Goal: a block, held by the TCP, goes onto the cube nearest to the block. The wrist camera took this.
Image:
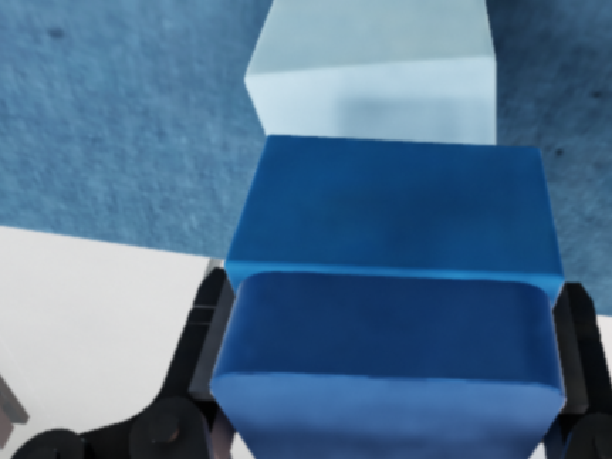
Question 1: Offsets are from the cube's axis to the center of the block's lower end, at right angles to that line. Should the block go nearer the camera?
No
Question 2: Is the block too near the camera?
Yes
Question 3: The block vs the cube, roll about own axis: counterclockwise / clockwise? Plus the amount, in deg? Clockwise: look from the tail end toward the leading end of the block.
Clockwise, 8°
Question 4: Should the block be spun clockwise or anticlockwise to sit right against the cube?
anticlockwise
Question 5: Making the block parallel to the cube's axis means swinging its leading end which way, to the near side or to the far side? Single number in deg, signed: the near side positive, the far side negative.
-1
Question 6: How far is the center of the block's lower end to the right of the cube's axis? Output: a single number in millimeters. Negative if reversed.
4.9
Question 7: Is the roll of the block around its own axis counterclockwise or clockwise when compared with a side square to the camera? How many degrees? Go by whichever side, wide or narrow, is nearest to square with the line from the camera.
Counterclockwise, 1°
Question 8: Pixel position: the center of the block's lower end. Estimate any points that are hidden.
[402, 228]
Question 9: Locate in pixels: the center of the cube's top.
[388, 169]
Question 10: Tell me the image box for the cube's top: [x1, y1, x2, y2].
[244, 61, 497, 247]
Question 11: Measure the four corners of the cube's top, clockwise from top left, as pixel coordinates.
[244, 82], [497, 61], [494, 234], [310, 247]
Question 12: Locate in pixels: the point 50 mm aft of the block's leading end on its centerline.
[391, 414]
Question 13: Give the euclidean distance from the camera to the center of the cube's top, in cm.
16.0 cm
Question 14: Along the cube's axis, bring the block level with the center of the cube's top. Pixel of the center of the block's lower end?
[404, 163]
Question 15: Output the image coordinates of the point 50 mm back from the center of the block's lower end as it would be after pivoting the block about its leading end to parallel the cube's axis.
[398, 412]
